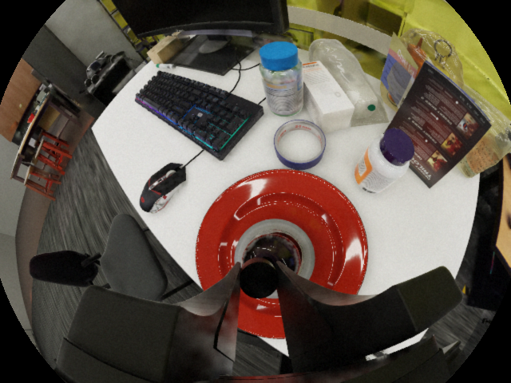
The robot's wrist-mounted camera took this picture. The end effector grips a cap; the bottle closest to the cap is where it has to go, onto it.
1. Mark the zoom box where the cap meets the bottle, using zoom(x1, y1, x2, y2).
zoom(220, 200, 320, 300)
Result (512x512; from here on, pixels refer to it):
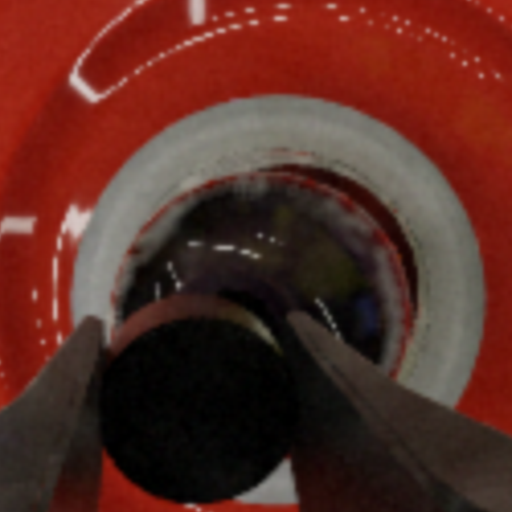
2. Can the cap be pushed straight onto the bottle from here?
Not yet. Tilt the cap's back end 14° left and 5° toward the top of the picture, pivoting on its leading end. Shift the cap 4.0 mm right and 5.2 mm toward the top of the picture. Then push it straight on.
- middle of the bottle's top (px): [227, 340]
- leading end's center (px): [191, 379]
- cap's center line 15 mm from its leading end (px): [198, 403]
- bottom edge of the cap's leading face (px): [191, 463]
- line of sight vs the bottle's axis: 11°
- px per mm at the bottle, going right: 6.4
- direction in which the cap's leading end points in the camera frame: [-0.04, 0.22, 0.98]
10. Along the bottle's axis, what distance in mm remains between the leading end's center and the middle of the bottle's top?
Hard to tell from nearly end-on: about 0 to 11 mm. A side view would help.
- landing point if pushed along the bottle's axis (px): [201, 372]
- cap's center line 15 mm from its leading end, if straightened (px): [170, 394]
